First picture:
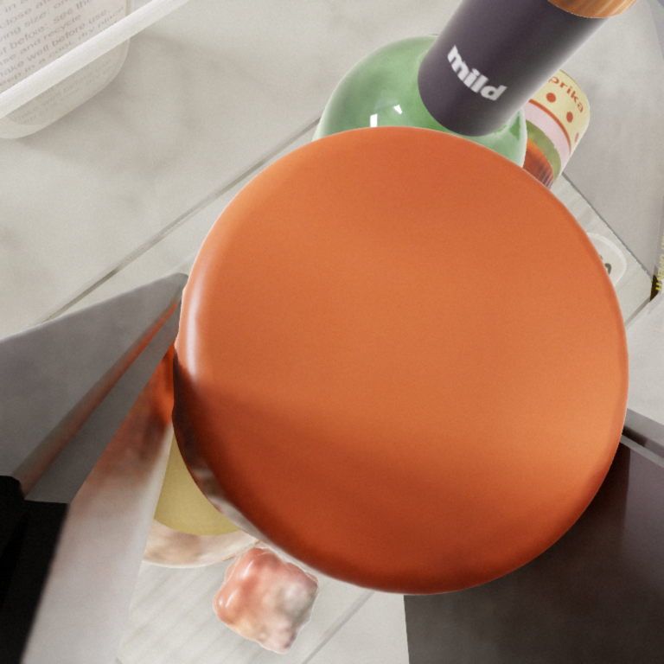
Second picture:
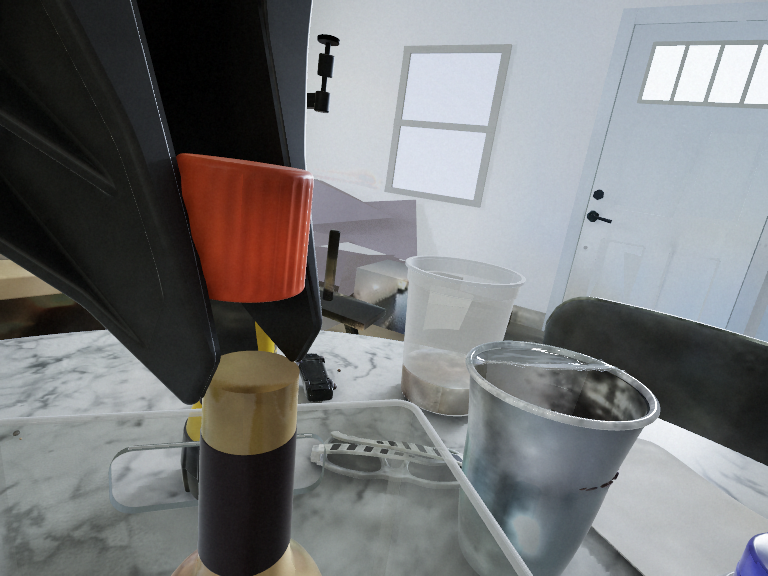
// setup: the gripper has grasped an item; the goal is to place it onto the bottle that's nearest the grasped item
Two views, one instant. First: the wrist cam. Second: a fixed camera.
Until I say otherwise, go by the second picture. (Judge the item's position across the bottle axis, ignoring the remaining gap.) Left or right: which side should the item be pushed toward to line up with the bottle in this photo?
right

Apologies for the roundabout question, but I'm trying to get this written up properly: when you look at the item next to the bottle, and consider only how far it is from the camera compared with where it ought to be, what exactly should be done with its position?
Move it farther from the camera
